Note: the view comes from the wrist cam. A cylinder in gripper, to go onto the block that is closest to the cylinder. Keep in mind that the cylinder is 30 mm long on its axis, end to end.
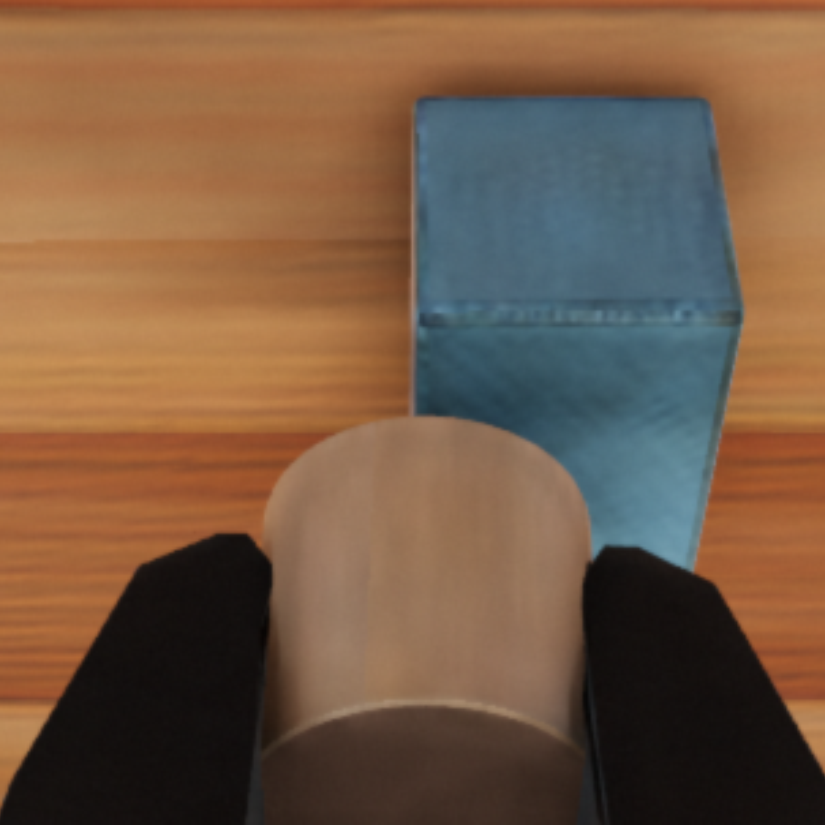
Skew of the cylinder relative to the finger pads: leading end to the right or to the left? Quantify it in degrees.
0 degrees
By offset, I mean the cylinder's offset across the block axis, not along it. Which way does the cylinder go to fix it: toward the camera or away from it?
Away from the camera, 13.1 mm.
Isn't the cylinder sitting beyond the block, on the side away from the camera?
No
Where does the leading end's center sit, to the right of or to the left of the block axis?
left
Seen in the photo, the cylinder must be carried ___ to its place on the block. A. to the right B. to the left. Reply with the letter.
A
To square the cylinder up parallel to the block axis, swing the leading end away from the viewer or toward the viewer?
toward
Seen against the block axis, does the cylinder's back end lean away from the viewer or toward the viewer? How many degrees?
toward, 6 degrees
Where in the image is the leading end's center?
[426, 526]
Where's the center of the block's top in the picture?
[559, 525]
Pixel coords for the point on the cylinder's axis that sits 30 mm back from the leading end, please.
[423, 814]
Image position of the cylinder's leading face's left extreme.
[265, 530]
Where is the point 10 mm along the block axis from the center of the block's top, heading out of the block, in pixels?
[565, 612]
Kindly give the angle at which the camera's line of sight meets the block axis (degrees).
54 degrees
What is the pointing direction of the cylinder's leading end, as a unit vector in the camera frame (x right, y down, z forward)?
[0.02, -0.68, 0.74]
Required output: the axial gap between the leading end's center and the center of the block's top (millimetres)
9.0 mm
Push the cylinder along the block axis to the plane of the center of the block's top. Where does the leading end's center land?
[425, 447]
